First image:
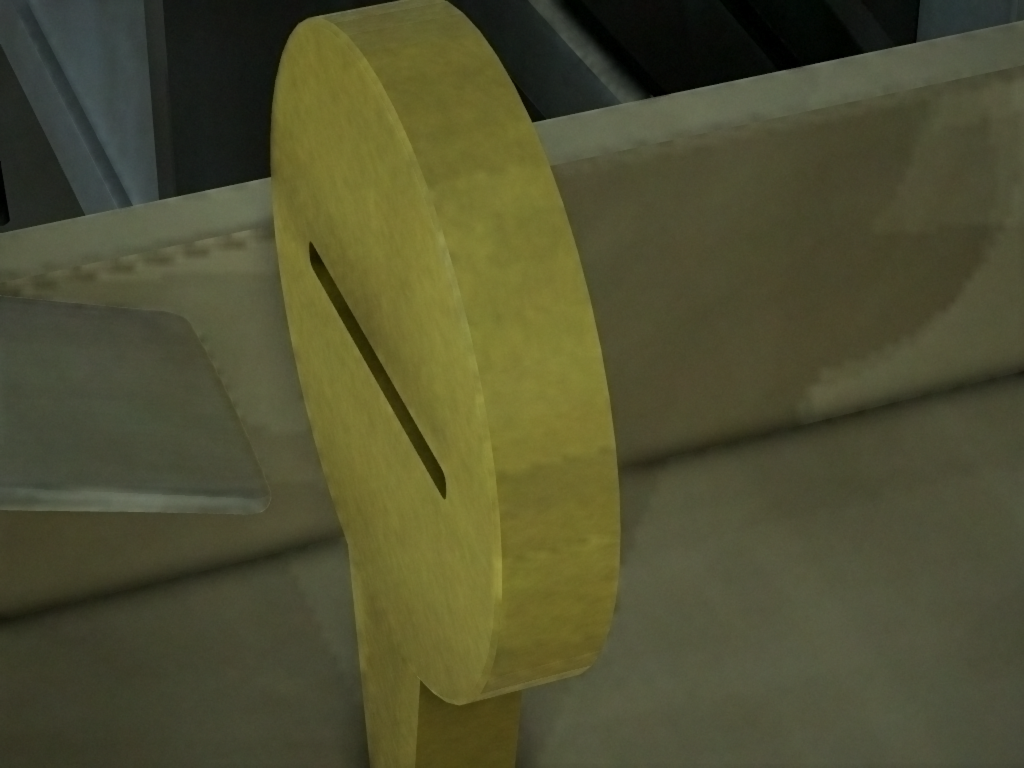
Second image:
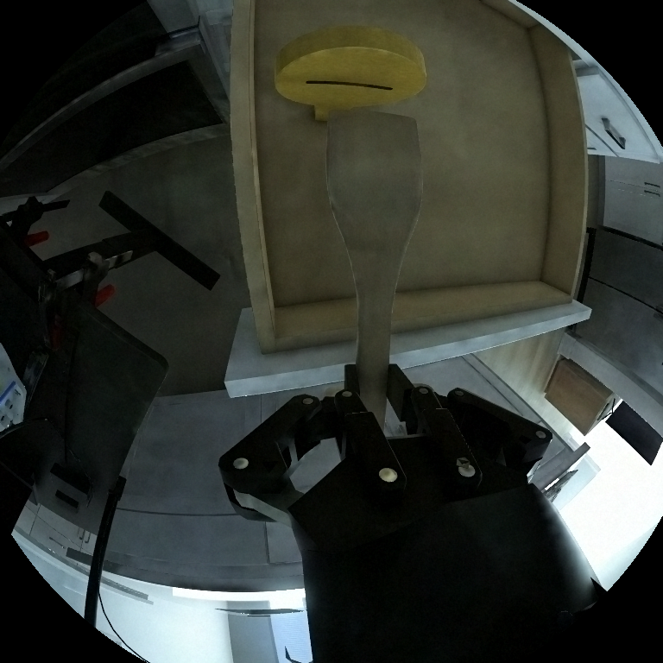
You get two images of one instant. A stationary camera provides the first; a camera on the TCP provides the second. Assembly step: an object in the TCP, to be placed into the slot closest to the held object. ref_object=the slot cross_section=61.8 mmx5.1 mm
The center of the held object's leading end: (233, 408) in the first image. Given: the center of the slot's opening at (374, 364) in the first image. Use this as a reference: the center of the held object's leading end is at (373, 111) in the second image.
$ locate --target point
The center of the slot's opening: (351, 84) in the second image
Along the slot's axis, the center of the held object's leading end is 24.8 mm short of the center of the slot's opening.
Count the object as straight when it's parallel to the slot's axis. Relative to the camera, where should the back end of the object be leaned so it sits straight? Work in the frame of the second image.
Away from the camera
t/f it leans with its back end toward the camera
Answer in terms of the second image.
true
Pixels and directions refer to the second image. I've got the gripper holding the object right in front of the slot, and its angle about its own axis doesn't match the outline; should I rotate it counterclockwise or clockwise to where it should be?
Rotate it 9.6° clockwise.
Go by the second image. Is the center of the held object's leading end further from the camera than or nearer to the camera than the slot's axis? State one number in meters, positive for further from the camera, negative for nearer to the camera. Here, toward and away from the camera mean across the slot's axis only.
-0.0029
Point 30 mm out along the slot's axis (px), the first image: (177, 408)
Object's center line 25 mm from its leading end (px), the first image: (57, 400)
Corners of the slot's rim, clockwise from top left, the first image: (308, 236), (446, 476), (446, 504), (309, 263)
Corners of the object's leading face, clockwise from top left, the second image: (332, 107), (412, 116), (411, 118), (332, 110)
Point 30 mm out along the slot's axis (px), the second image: (353, 119)
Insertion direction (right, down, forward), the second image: [-0.05, -0.88, -0.46]
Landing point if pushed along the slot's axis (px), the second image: (370, 81)
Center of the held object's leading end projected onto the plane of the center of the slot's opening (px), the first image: (400, 371)
